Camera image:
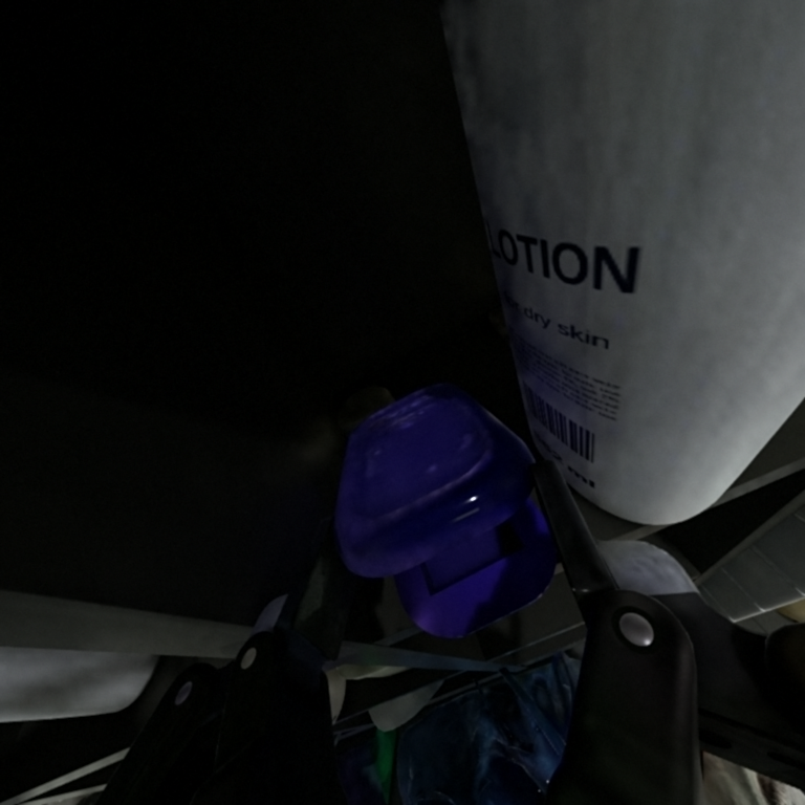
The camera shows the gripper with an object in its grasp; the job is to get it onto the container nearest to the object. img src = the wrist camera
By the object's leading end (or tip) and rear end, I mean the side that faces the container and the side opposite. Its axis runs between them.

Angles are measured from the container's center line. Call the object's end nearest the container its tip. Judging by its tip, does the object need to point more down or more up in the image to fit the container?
up

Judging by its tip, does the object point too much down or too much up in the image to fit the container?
down

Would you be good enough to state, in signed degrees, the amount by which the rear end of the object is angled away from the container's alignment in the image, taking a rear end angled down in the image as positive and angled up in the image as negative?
-24°

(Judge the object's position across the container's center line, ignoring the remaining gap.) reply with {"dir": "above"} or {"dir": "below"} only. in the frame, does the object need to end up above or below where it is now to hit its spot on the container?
{"dir": "below"}

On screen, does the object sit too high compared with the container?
Yes

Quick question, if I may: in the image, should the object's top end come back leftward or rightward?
It should come back 5° rightward.
